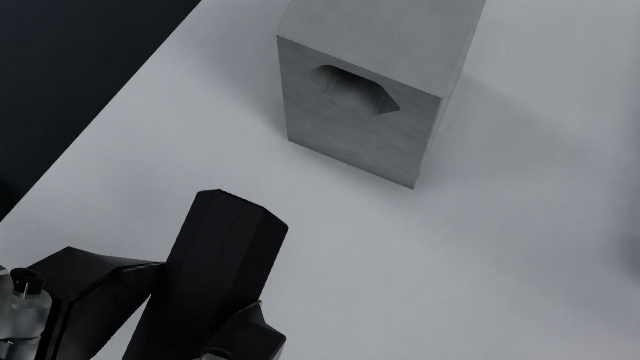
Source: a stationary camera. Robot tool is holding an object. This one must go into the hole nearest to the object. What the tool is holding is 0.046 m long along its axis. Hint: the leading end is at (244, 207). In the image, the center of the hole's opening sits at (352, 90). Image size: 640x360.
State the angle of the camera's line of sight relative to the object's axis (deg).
80 degrees
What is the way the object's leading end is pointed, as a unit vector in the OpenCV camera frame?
[0.38, -0.90, 0.23]
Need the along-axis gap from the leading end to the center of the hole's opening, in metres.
0.0349 m
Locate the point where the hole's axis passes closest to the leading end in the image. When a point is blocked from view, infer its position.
(293, 226)
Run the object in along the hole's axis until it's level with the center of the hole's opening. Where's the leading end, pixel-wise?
(304, 72)
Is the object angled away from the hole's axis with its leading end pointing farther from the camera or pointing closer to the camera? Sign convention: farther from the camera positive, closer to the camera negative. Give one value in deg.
-1
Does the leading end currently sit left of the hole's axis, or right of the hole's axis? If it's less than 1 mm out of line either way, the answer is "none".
left
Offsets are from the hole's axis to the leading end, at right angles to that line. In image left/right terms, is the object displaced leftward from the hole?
Yes
